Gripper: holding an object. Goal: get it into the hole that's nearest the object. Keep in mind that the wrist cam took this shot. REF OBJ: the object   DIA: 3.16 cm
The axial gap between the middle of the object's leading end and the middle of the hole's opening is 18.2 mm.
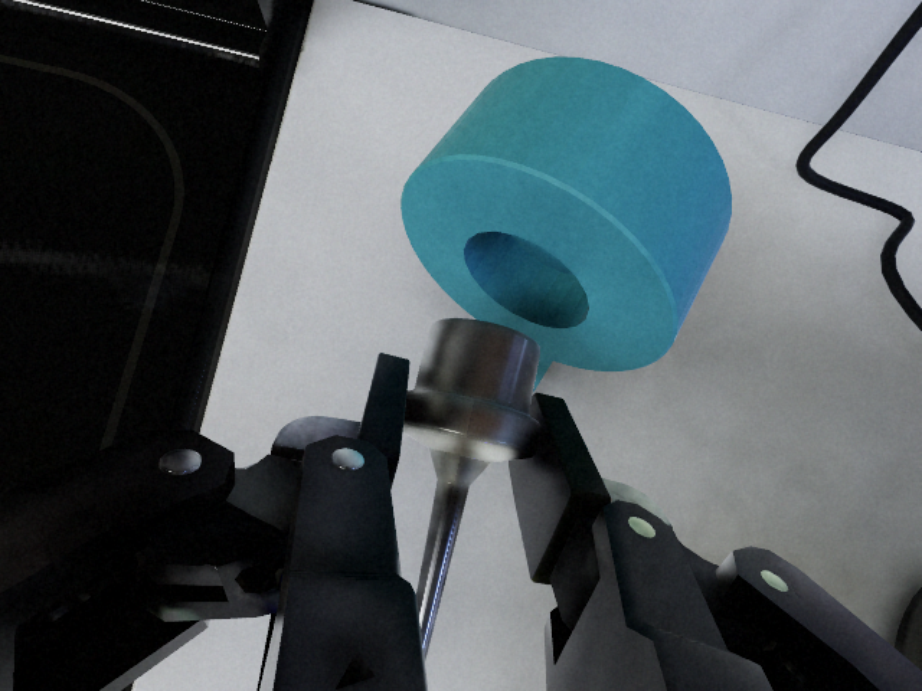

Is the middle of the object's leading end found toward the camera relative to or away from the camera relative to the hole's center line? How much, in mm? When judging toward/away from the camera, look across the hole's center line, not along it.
Toward, 2.7 mm

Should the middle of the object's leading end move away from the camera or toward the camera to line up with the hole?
Away

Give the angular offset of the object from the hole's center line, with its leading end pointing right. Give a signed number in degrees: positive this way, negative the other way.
-20

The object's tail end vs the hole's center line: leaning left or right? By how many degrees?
Right, 20°
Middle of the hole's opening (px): (523, 283)
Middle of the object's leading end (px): (485, 336)
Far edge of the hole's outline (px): (506, 309)
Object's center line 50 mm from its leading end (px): (435, 567)
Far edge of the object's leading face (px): (476, 348)
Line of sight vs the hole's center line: 61°
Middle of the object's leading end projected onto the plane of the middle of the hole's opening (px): (524, 277)
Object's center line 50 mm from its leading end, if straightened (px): (354, 535)
